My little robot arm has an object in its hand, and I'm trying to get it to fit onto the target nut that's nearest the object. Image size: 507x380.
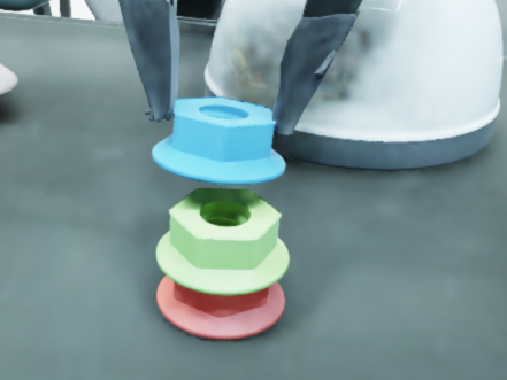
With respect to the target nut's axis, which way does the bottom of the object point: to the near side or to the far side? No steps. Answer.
Near side
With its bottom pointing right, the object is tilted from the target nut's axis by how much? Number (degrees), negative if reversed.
-3.0
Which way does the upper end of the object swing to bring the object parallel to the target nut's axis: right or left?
Left
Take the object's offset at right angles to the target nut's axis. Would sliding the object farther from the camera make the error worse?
Yes
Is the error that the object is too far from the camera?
Yes
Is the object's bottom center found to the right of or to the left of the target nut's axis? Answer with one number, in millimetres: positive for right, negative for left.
-2.4
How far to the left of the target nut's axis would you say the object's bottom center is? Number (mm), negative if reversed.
2.4
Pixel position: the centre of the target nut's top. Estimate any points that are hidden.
(225, 212)
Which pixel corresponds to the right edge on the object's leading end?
(284, 169)
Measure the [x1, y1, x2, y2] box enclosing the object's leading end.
[151, 141, 284, 186]
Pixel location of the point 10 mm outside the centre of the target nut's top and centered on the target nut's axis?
(227, 176)
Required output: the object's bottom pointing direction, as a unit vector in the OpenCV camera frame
[-0.10, 0.88, 0.45]
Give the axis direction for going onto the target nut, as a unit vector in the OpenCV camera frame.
[-0.05, 0.83, 0.56]
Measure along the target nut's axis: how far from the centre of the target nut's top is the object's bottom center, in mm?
7.5 mm
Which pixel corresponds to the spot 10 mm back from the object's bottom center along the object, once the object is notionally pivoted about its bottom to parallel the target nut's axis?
(220, 125)
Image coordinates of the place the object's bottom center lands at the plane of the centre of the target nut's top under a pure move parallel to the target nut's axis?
(217, 187)
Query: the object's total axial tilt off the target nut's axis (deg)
7.8
